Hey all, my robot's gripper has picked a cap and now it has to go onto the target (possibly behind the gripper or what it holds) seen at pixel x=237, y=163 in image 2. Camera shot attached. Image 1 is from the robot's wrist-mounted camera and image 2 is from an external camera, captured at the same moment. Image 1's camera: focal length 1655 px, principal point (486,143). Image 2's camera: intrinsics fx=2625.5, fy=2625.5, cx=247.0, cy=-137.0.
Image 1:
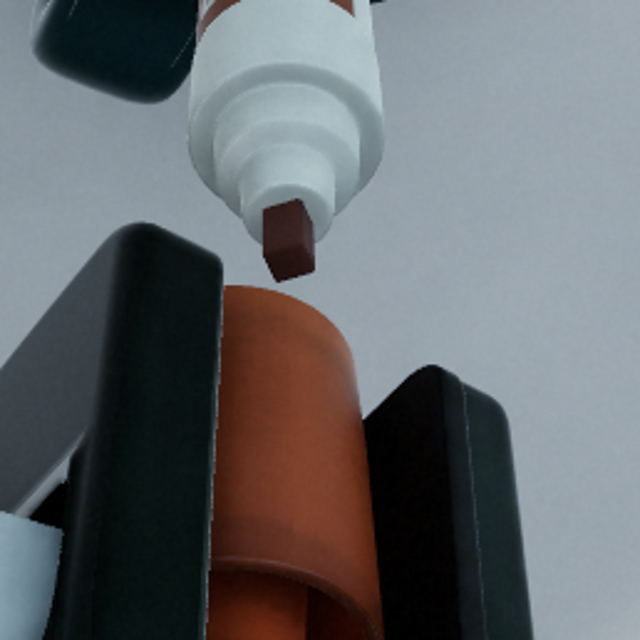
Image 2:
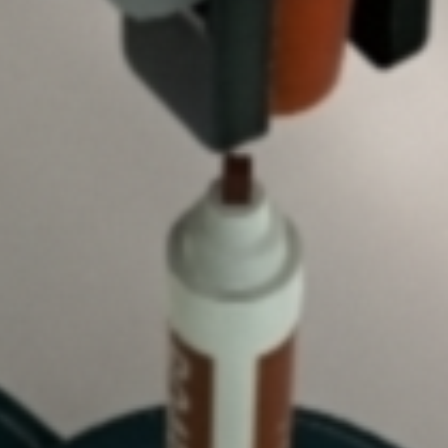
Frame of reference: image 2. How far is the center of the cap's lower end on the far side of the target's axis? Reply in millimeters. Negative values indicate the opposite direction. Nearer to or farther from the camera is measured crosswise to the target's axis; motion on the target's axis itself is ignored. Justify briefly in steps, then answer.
Image 2: leading end at (268,62), target at (237,163)
Image 1: leading end at (232,377), target at (288,264)
Let g be the gap along the axis, d the offset away from image 2's camera, and s the offset to the right in image 2
s ≈ 3.3 mm
In image 2 it looks 12.4 mm out along the axis: 0.64 g + 0.77 d - 0.01 s = 12.4
In image 1 it looks -4.2 mm across the axis (right is positive): -0.95 d - 0.3 s = -4.2
Solving: g = 15.4 mm, d = 3.4 mm
Answer: 3.4
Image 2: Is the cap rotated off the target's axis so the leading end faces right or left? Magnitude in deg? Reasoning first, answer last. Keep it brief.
Leading end at (268,62)
10 mm back along its center line: (271,6)
If it were straight, that would be at (270,5)
The difference has a component of 0.8 px right
At about 8.4 px/mm, that's 0.8 / 8.4 = 0.1 mm
Its rear end leans asin(0.1 / 10) = 1° that way, so its leading end points left
Answer: Left, 1°
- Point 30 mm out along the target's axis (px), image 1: (292,548)
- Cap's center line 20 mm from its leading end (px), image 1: (227,593)
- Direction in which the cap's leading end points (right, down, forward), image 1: [-0.11, -0.57, 0.81]
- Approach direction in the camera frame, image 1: [-0.11, -0.58, 0.81]
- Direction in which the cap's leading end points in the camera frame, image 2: [-0.03, 0.72, 0.69]
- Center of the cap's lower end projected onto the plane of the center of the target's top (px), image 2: (264,144)
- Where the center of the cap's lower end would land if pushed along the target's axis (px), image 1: (236,245)
